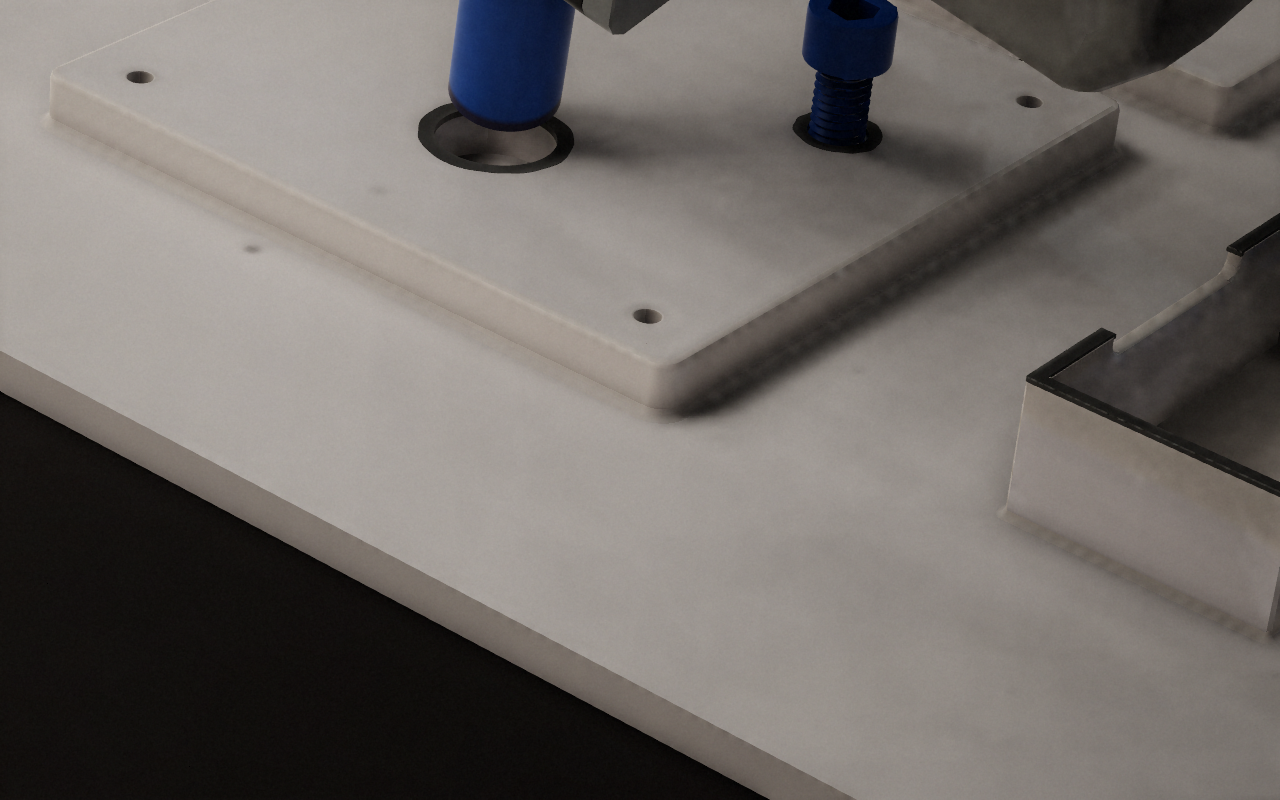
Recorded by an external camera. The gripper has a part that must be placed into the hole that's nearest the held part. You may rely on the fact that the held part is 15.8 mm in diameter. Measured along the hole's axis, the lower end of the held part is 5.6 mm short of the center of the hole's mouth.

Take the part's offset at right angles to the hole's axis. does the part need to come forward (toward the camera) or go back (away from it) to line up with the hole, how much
forward, 2 mm

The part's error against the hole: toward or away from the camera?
Away

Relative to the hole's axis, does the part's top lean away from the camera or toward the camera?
Toward

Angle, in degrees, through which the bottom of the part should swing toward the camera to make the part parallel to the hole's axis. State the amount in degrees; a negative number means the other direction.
+17

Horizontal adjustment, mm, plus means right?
-1 mm

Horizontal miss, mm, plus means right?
1 mm

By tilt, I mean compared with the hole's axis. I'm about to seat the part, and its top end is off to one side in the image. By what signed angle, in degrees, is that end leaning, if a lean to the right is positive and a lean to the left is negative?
2°

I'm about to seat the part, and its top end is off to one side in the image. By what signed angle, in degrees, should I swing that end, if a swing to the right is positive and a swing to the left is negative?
-2°
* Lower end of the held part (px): [504, 93]
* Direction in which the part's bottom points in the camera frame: [-0.12, 0.66, 0.74]
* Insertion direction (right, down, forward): [-0.09, 0.85, 0.51]
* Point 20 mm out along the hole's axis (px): [507, 6]
